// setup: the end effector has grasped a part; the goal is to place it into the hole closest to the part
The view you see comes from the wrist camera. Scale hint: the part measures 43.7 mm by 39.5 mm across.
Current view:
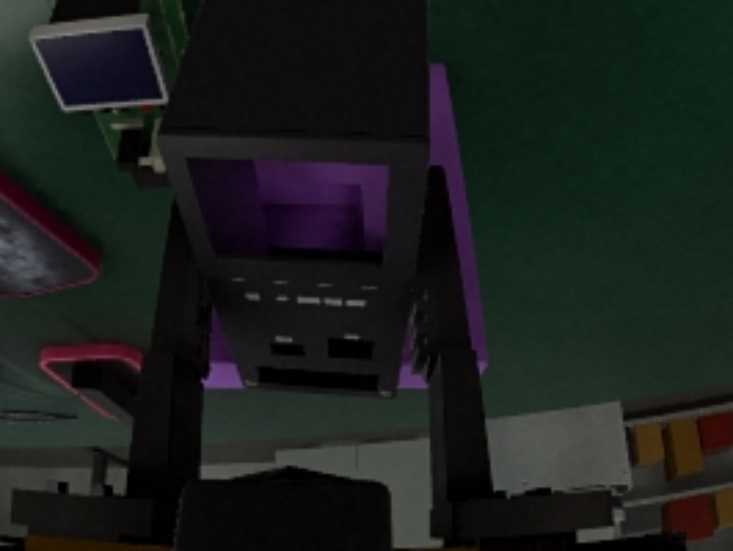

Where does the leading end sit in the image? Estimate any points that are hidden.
(327, 320)
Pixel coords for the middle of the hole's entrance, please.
(296, 244)
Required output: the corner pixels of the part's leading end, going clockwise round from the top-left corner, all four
(265, 248), (403, 256), (396, 400), (243, 388)
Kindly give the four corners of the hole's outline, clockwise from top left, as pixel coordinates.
(231, 181), (361, 183), (368, 315), (223, 313)
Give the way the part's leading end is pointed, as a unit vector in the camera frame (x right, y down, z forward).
[0.06, 0.55, 0.83]
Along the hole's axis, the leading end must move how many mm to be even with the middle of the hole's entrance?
4.8 mm
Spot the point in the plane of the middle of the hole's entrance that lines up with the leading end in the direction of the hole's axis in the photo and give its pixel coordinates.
(325, 327)
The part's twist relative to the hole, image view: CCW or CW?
CW
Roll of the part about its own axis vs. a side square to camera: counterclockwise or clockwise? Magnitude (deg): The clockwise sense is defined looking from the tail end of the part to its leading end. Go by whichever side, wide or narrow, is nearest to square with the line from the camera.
Clockwise, 9 degrees
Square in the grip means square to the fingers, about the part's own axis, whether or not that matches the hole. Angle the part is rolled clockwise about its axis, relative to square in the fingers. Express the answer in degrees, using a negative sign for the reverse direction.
5
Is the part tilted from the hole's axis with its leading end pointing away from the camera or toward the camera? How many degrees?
Toward, 3 degrees
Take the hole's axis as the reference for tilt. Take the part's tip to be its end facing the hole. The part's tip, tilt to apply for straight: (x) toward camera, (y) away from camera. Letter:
y
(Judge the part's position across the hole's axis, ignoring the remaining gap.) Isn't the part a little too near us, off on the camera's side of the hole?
Yes
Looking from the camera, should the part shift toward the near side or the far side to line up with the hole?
Far side
